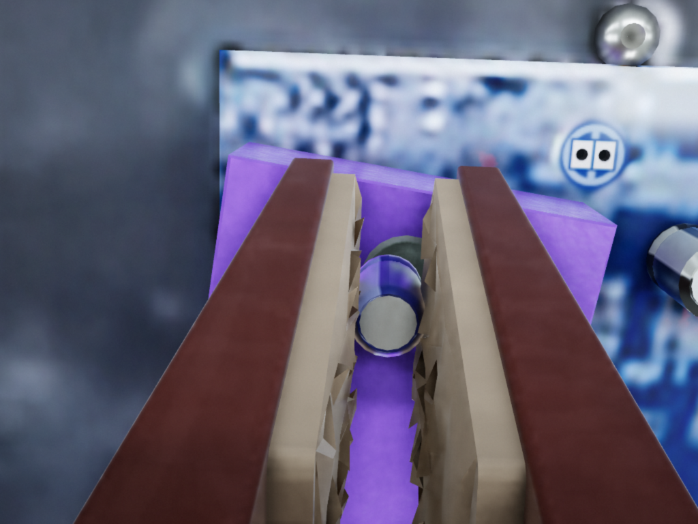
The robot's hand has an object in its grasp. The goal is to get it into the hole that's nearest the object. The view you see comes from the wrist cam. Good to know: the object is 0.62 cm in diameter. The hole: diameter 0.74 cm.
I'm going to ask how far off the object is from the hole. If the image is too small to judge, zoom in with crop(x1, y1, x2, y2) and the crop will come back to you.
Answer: crop(280, 170, 460, 350)
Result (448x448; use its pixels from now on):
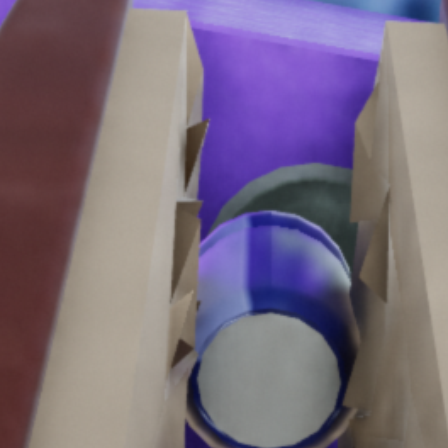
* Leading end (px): (268, 287)
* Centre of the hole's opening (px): (312, 272)
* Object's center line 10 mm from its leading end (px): (268, 372)
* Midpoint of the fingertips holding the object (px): (268, 299)
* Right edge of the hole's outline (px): (409, 262)
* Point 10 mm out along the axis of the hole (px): (323, 350)
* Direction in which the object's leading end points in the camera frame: [0.05, -0.25, 0.97]
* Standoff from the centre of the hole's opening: 1.3 mm
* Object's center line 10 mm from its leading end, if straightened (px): (272, 369)
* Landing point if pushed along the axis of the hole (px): (267, 278)

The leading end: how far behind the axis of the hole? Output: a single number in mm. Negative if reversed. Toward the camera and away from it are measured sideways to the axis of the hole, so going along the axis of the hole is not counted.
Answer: 0.1

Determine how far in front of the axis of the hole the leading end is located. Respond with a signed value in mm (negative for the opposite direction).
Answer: -0.1
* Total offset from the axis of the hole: 1.7 mm
